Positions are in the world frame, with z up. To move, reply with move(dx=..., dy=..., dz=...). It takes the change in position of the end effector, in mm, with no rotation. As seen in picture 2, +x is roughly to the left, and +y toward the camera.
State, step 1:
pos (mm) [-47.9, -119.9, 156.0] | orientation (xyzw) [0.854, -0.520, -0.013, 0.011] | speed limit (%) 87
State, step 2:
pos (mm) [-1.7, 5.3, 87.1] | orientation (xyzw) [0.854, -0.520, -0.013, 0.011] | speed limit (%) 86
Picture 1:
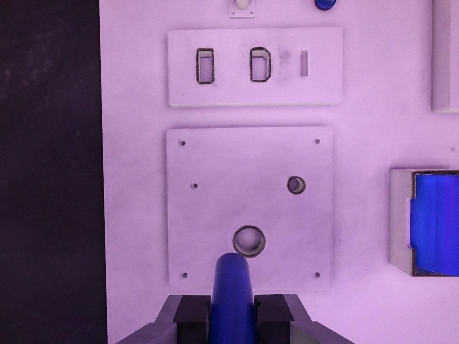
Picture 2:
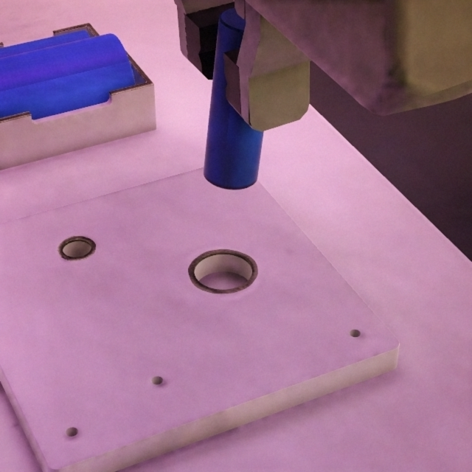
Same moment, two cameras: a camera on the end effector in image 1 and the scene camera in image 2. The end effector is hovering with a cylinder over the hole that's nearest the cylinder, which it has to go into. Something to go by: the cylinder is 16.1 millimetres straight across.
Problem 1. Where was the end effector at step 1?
[-47.9, -119.9, 156.0]

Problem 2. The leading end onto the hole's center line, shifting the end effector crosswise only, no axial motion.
move(dx=2.8, dy=-11.1, dz=0.0)

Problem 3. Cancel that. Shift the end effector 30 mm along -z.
move(dx=0.0, dy=0.0, dz=-30.0)
